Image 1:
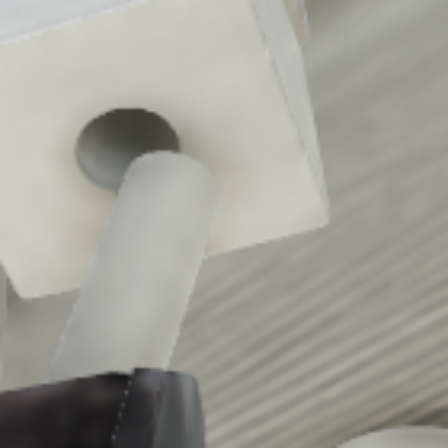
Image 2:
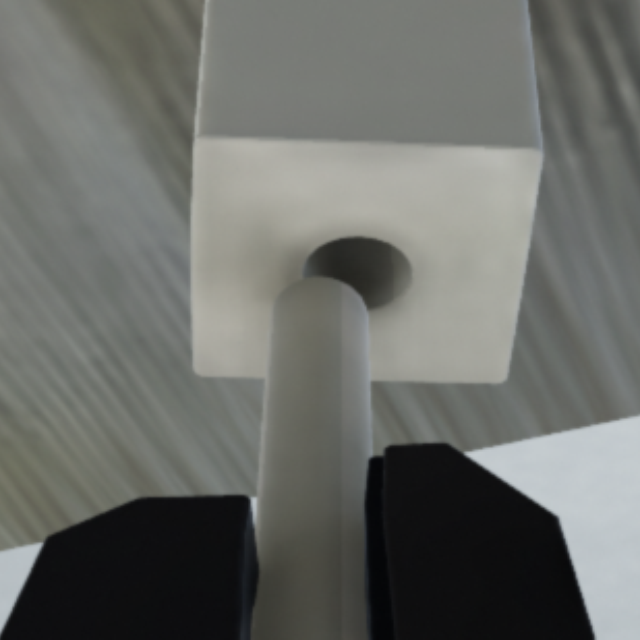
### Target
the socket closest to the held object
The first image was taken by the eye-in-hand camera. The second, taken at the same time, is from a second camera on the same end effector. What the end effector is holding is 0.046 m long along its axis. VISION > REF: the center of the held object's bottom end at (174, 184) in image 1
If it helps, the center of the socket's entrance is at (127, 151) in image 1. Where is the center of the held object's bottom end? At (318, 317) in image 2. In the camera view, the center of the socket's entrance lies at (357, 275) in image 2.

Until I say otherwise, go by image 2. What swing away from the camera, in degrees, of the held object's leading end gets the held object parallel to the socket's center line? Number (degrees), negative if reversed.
-18
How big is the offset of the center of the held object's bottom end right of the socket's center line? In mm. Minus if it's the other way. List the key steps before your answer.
Leading end at (318, 317), socket at (357, 275)
Gap along the axis ≈ 2.1 mm
Pushed straight in, it lands at (318, 298)
Its miss has a component of 39.0 px left
Scale that way ≈ 11.47 px/mm
Offset = 39.0 / 11.47 = 3.4 mm
=> -3.4
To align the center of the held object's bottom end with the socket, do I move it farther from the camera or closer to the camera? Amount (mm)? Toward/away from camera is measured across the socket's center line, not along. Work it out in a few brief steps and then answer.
Image 2: leading end at (318, 317), socket at (357, 275)
Image 1: leading end at (174, 184), socket at (127, 151)
Let g be the gap along the axis, d the offset away from image 2's camera, and s the offset to the right in image 2
s ≈ -3.4 mm
In image 2 it looks 3.6 mm out along the axis: 0.75 g + 0.66 d + 0.01 s = 3.6
In image 1 it looks 4.0 mm across the axis (right is positive): 0.94 d - 0.35 s = 4.0
Solving: g = 2.2 mm, d = 3.0 mm
=> Closer, 3.0 mm
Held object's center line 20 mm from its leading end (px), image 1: (113, 356)
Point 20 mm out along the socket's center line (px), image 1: (134, 305)
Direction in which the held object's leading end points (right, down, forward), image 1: [0.36, -0.63, 0.68]
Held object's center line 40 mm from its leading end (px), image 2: (312, 630)
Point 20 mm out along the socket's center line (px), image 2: (361, 466)
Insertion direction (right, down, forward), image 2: [-0.02, -0.66, 0.75]
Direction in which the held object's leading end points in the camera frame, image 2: [-0.01, -0.39, 0.92]
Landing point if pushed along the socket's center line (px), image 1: (173, 169)
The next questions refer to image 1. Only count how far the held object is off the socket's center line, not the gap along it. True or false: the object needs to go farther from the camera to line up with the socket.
False
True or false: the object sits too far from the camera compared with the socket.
True
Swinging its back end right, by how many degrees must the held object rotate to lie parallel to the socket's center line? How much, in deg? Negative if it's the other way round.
+17
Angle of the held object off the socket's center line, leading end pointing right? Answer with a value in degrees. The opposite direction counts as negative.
+17
